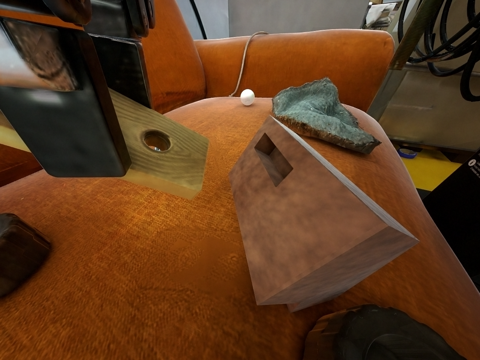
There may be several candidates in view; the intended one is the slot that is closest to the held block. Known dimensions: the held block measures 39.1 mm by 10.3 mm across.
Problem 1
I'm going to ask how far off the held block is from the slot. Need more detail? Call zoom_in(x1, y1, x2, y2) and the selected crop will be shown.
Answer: zoom_in(110, 60, 340, 290)
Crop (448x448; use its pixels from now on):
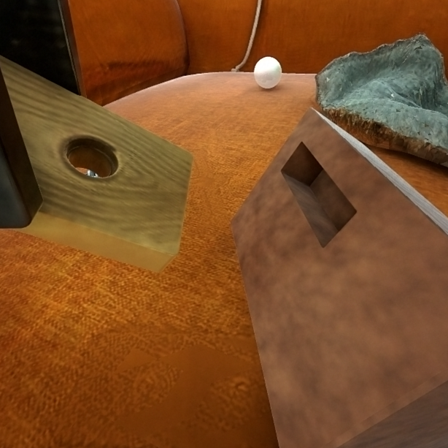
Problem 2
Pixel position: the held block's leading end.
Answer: x=179, y=208
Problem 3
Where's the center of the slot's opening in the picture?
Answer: x=310, y=187
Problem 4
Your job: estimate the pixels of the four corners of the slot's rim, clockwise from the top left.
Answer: x=301, y=140, x=357, y=211, x=322, y=249, x=280, y=170
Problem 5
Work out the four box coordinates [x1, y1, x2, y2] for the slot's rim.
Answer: [280, 140, 357, 249]
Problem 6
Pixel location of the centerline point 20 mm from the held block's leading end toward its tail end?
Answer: x=109, y=179
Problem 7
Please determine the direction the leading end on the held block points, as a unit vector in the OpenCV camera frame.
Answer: [0.81, 0.34, 0.48]
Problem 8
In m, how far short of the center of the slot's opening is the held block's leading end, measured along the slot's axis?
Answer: 0.0281 m
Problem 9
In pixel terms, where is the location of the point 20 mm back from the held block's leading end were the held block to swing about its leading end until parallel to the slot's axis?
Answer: x=108, y=180
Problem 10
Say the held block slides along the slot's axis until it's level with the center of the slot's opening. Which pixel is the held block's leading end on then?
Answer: x=257, y=239
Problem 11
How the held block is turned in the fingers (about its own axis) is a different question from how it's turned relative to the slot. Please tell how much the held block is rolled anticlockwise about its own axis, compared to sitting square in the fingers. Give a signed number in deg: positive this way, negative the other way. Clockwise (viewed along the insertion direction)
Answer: -18
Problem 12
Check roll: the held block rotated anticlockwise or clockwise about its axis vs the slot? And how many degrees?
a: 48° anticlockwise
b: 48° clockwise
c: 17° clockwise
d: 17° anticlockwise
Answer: c
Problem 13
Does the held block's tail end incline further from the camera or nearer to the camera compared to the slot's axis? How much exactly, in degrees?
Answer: 1° nearer
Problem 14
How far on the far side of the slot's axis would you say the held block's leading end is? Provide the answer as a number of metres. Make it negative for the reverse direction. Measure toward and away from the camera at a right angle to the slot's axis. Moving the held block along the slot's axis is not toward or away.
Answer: 0.0153
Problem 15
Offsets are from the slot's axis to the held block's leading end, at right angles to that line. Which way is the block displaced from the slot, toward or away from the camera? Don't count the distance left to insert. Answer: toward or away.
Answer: away
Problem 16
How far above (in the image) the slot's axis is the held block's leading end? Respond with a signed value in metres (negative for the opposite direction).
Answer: -0.0213
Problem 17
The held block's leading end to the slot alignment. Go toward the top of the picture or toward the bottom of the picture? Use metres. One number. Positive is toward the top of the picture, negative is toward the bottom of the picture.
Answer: 0.0213
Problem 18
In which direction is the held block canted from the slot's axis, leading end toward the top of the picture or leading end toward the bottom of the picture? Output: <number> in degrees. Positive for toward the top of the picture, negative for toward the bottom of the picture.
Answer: -1
